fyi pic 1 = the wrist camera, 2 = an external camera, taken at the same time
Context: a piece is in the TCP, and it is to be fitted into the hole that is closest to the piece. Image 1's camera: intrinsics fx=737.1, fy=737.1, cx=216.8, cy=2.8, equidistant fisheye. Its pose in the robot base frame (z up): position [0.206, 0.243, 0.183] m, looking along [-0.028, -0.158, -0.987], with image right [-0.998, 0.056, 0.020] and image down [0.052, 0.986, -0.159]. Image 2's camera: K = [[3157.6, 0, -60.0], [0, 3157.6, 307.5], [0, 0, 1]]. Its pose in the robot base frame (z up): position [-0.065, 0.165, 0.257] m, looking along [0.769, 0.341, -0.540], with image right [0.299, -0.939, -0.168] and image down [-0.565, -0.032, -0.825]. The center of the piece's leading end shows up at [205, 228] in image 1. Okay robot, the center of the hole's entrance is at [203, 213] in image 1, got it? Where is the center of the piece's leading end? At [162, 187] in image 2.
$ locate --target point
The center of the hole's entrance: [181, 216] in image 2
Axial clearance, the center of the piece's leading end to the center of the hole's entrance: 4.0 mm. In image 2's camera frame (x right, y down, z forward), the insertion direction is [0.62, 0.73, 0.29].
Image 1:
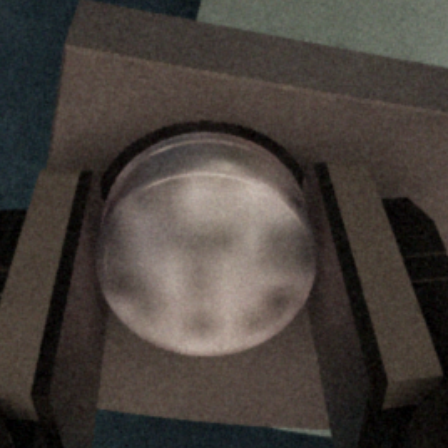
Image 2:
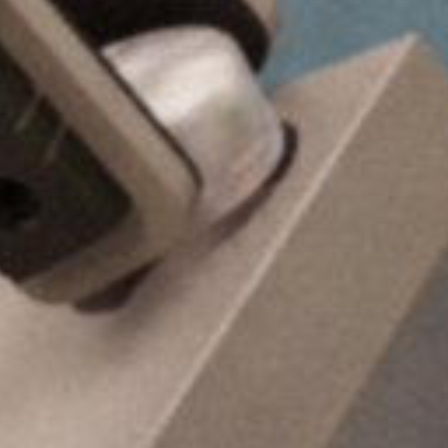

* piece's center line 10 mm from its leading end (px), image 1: [206, 262]
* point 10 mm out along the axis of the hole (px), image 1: [205, 260]
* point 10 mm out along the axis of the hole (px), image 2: [125, 146]
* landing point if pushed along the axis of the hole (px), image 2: [185, 215]
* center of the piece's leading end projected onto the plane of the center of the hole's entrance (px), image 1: [204, 210]

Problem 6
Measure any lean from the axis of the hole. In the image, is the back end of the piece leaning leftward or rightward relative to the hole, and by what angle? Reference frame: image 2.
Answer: Rightward, 12°

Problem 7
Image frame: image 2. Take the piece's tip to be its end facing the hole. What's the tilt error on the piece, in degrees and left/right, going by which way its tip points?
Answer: 12° left

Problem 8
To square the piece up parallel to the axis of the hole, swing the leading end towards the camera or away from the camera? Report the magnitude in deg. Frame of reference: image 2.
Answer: towards, 7 deg
